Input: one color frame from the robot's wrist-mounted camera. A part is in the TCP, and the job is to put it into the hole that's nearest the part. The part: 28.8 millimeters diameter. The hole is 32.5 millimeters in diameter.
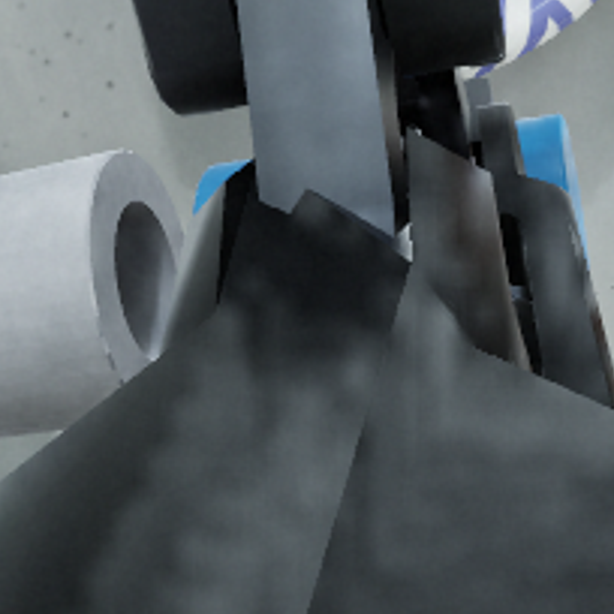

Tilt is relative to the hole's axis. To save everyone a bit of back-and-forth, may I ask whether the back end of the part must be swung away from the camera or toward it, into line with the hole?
Away
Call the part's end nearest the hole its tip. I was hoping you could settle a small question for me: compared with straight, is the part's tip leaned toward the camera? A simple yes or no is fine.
No
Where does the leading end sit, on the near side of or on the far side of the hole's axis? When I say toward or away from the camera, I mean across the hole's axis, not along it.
Near side
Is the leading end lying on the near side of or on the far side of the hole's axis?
Near side
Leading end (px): (224, 242)
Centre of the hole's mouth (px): (149, 280)
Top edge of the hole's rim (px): (136, 200)
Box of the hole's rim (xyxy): [114, 200, 180, 362]
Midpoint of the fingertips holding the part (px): (446, 192)
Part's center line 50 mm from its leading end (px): (509, 211)
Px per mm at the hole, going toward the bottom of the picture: 5.0
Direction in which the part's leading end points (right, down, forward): [-0.90, 0.14, 0.42]
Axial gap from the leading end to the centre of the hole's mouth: 20.6 mm
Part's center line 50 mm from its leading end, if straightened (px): (508, 191)
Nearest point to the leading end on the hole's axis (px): (247, 263)
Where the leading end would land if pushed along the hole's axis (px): (122, 260)
